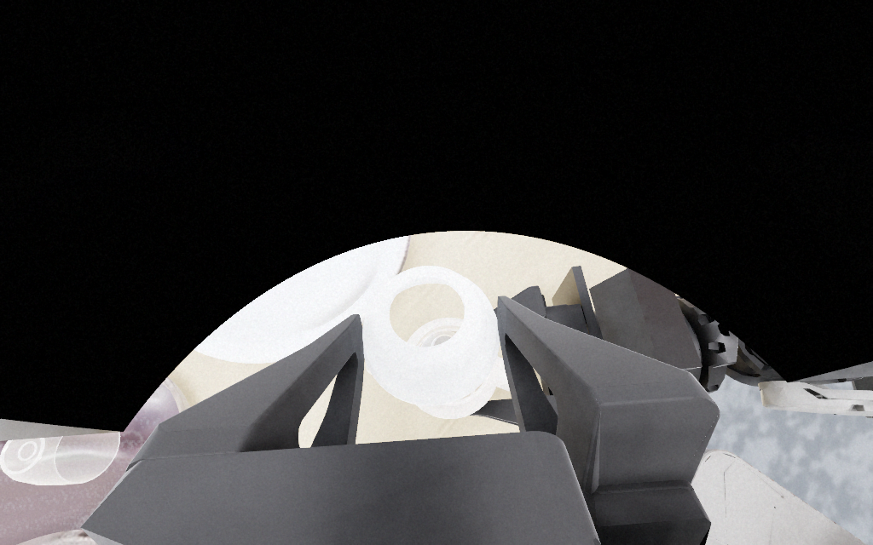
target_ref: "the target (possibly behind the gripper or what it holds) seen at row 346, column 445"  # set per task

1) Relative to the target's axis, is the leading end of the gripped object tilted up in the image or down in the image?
down
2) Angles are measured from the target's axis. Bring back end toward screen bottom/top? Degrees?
Toward screen bottom, 8.3°
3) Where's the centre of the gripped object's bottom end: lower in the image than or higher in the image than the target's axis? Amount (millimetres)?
1 mm higher
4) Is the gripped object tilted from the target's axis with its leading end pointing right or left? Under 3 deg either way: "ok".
ok
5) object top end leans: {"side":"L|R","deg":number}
{"side":"L","deg":1.8}
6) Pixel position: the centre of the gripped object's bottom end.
[431, 336]
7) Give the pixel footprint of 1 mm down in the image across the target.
2.4
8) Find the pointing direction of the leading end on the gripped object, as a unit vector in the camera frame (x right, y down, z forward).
[0.05, 0.51, 0.86]
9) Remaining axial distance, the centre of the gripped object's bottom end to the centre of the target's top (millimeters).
Hard to tell from nearly end-on: roughly 12 to 29 mm. A look from the side would help.
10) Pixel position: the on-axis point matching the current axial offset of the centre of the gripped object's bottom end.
[445, 337]
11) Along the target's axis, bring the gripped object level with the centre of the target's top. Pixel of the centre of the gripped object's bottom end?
[432, 345]
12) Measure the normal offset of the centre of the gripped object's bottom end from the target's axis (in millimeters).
5
